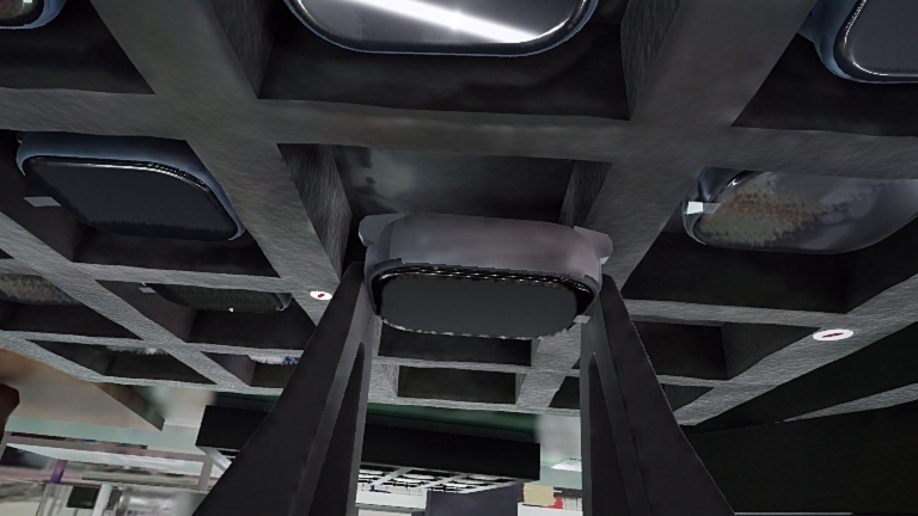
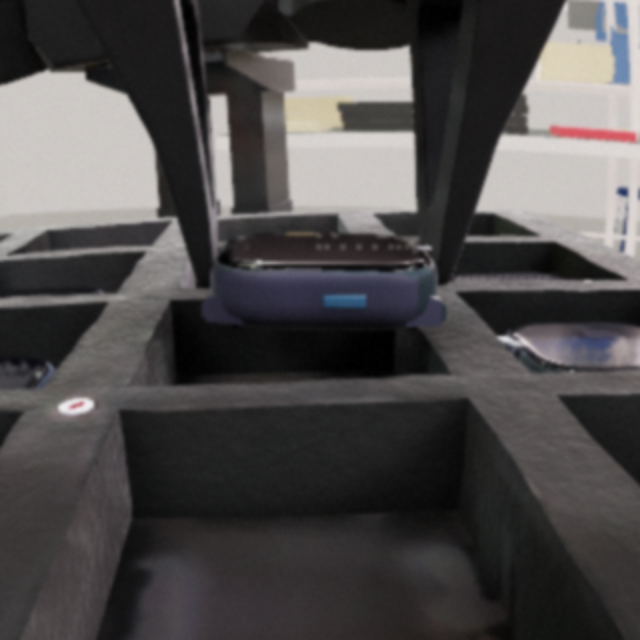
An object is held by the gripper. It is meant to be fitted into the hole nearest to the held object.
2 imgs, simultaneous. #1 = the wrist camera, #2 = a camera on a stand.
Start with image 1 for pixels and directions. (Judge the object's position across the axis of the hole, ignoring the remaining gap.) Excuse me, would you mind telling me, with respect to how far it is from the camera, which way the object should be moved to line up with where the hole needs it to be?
Farther from the camera
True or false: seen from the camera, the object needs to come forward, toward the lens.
False
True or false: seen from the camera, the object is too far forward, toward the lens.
True
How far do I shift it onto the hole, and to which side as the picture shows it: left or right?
8 mm to the left
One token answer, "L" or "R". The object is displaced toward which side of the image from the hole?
R
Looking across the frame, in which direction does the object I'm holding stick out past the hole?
To the right.
